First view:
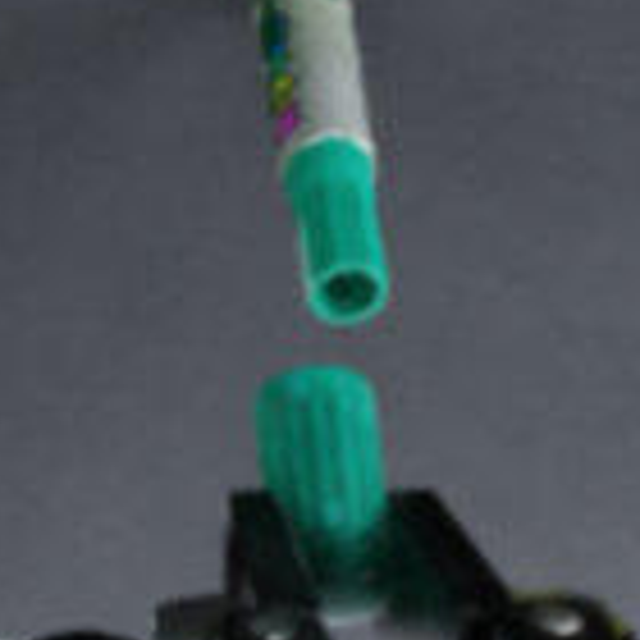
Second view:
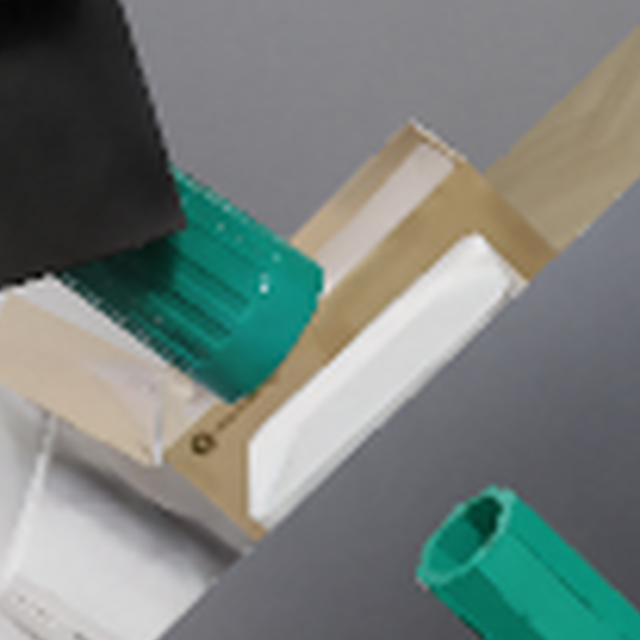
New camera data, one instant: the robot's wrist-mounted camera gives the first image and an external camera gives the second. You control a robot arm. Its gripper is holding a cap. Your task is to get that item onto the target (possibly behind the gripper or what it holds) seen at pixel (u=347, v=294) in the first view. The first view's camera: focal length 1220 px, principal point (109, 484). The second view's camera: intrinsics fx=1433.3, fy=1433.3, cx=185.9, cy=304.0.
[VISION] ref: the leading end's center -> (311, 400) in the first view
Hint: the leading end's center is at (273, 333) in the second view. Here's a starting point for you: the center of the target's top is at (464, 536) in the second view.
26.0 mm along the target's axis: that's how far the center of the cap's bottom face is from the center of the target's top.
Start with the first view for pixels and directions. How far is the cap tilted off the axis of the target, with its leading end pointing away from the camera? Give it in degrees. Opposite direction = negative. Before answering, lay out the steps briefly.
Leading end at (311, 400)
30 mm back along its center line: (335, 587)
If it were straight, that would be at (332, 570)
The difference has a component of 20.4 px away from the camera
At about 4.47 px/mm, that's 20.4 / 4.47 = 4.6 mm
Its rear end leans asin(4.6 / 30) = 9° that way, so its leading end points toward the camera
Answer: -9

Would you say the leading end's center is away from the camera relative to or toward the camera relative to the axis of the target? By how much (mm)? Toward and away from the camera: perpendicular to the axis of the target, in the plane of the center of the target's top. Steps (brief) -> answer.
The first view: leading end at (311, 400), target at (347, 294)
The second view: leading end at (273, 333), target at (464, 536)
Let g be the gap along the axis, d the offset away from the first view's camera, and s the offset to the right in the first view
s ≈ -7.6 mm
In the first view it looks 13.8 mm out along the axis: 0.67 g + 0.74 d + 0.02 s = 13.8
In the second view it looks 27.4 mm out along the axis: 0.92 g - 0.15 d - 0.37 s = 27.4
Solving: g = 26.0 mm, d = -4.7 mm
Answer: 4.7 mm toward

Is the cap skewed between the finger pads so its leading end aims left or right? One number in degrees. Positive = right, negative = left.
1
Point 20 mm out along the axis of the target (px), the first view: (362, 384)
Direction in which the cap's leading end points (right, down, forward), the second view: [0.80, 0.56, 0.22]
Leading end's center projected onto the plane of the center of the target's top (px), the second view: (449, 501)
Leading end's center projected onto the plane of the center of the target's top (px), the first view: (296, 280)
